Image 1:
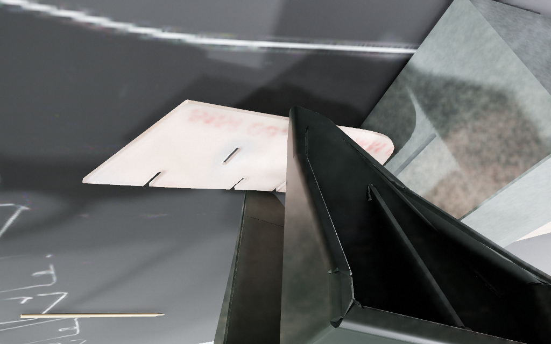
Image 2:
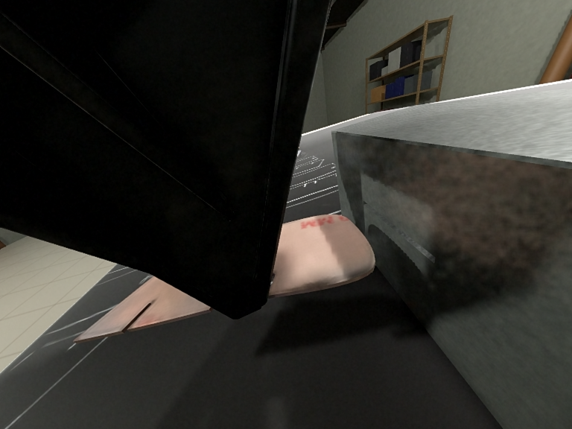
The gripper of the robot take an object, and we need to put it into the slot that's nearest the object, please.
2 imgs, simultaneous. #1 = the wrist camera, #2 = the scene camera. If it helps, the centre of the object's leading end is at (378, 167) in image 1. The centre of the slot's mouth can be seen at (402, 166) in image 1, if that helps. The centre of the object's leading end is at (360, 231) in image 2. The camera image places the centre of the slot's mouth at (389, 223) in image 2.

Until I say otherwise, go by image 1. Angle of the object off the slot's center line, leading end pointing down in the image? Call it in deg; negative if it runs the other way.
0
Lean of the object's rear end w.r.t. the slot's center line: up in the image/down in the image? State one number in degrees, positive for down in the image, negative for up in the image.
0
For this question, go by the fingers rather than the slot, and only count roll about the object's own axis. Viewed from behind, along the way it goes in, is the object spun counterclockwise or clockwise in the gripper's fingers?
clockwise
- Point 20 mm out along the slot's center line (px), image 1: (363, 164)
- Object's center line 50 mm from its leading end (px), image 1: (264, 161)
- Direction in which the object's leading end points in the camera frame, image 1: [0.92, 0.04, 0.39]
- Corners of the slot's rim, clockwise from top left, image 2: (363, 200), (435, 257), (434, 263), (363, 204)
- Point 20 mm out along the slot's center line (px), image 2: (341, 237)
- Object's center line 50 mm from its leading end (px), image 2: (241, 265)
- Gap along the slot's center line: 13 mm
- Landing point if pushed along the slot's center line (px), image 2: (390, 223)
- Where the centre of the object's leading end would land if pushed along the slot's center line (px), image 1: (402, 168)
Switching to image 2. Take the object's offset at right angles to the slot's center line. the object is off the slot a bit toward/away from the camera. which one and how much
toward, 1 mm
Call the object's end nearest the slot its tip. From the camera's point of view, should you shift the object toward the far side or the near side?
The far side
